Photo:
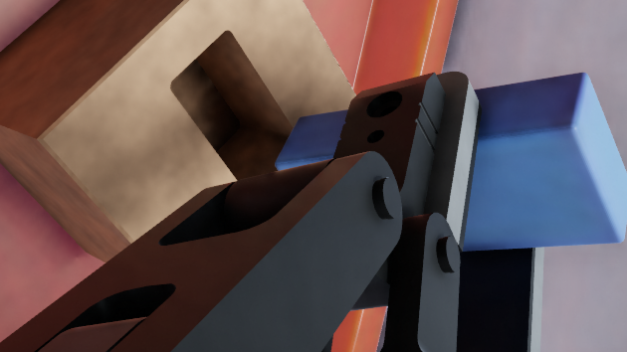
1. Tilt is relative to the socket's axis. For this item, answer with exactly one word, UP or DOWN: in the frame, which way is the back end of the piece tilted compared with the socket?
UP

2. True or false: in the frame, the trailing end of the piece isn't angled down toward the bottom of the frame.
True

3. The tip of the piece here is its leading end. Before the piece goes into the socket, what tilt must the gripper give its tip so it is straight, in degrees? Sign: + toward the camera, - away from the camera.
-10°

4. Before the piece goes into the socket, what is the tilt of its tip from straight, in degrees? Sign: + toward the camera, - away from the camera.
+10°

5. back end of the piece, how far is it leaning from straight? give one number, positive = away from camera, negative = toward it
+10°

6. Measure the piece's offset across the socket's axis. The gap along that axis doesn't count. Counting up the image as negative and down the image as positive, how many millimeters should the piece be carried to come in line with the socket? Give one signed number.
-10 mm

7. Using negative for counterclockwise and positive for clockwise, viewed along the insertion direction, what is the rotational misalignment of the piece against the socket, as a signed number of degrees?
+2°

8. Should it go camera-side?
Yes.
